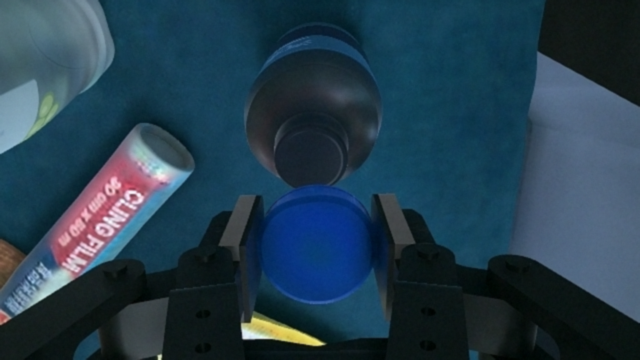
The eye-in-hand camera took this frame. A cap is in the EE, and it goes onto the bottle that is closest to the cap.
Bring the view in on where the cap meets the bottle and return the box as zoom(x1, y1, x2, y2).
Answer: zoom(180, 110, 430, 360)
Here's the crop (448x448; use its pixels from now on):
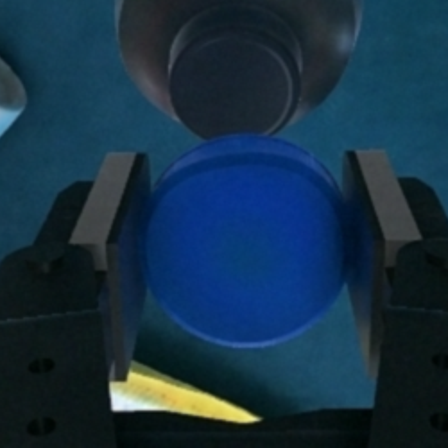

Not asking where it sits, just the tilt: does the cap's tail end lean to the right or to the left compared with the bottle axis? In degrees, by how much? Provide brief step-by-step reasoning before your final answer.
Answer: Leading end at (246, 225)
10 mm back along its center line: (246, 242)
If it were straight, that would be at (246, 259)
The difference has a component of 0.3 px to the right
At about 6.19 px/mm, that's 0.3 / 6.19 = 0.0 mm
Its tail end leans asin(0.0 / 10) = 0° that way
=> 0°

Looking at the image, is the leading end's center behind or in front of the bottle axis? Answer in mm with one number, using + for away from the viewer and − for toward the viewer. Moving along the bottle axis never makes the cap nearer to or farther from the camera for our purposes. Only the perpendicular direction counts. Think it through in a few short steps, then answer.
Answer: Leading end at (246, 225), bottle at (235, 92)
Gap along the axis ≈ 38.1 mm
Pushed straight on, it lands at (245, 126)
Its miss has a component of 34.1 px away from the viewer
Scale that way ≈ 4.34 px/mm
Offset = 34.1 / 4.34 = 7.9 mm
=> 7.9

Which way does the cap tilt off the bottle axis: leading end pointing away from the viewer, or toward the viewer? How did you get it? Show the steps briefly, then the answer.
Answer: Leading end at (246, 225)
10 mm back along its center line: (246, 242)
If it were straight, that would be at (246, 259)
The difference has a component of 15.4 px toward the viewer
At about 5.16 px/mm, that's 15.4 / 5.16 = 3.0 mm
Its tail end leans asin(3.0 / 10) = 17° that way, so its leading end points away from the viewer
=> away
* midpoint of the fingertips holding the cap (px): (246, 217)
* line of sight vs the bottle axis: 24°
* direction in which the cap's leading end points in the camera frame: [-0.02, -0.16, 0.99]
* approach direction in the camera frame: [-0.01, -0.45, 0.90]
